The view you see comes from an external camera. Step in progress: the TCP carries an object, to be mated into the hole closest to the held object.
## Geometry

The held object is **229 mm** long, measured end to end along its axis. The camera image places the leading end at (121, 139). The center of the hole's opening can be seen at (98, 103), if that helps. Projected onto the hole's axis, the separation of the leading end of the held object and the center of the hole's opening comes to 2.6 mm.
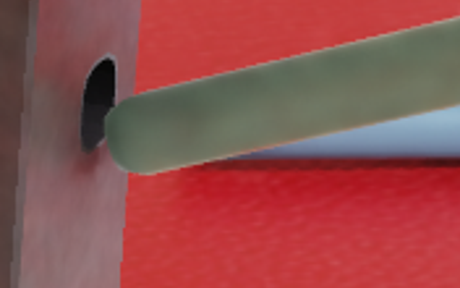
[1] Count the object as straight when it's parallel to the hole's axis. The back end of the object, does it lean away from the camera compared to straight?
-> No
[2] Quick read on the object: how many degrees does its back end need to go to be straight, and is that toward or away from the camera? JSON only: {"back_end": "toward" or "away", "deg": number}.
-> {"back_end": "away", "deg": 25.3}
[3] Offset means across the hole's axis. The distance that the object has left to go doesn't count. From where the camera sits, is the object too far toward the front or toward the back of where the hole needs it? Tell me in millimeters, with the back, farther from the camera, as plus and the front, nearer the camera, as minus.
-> -1 mm
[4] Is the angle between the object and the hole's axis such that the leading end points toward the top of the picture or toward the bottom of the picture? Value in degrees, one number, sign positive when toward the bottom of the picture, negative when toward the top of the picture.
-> 17.2
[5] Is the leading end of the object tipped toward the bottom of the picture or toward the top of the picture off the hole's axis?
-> down
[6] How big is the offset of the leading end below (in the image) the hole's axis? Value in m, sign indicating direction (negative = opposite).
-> 0.002
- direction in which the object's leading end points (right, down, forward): [-0.70, 0.17, 0.70]
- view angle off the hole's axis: 69.9°
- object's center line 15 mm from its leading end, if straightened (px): (310, 174)
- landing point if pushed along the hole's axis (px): (89, 132)
